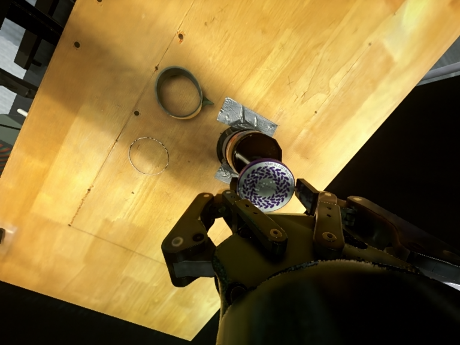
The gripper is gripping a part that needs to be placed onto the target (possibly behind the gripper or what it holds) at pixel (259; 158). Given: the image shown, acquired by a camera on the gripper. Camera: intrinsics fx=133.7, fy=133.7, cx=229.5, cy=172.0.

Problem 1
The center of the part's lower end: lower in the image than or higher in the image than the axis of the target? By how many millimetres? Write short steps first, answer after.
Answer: Leading end at (264, 185), target at (259, 158)
Gap along the axis ≈ 13.9 mm
Pushed straight on, it lands at (260, 181)
Its miss has a component of 22.7 px down in the image
Scale that way ≈ 0.76 px/mm
Offset = 22.7 / 0.76 = 29.9 mm
So: 29.9 mm lower
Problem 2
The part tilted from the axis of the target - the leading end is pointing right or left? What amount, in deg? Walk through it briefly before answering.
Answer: Leading end at (264, 185)
10 mm back along its center line: (266, 188)
If it were straight, that would be at (267, 188)
The difference has a component of 1.4 px left
At about 0.85 px/mm, that's 1.4 / 0.85 = 1.6 mm
Its tail end leans asin(1.6 / 10) = 9° that way, so its leading end points right
So: 9° right
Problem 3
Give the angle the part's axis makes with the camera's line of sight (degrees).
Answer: 26
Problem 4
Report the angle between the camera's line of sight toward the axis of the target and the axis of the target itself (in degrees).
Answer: 20
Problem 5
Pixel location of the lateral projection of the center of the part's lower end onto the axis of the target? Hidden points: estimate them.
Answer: (263, 160)
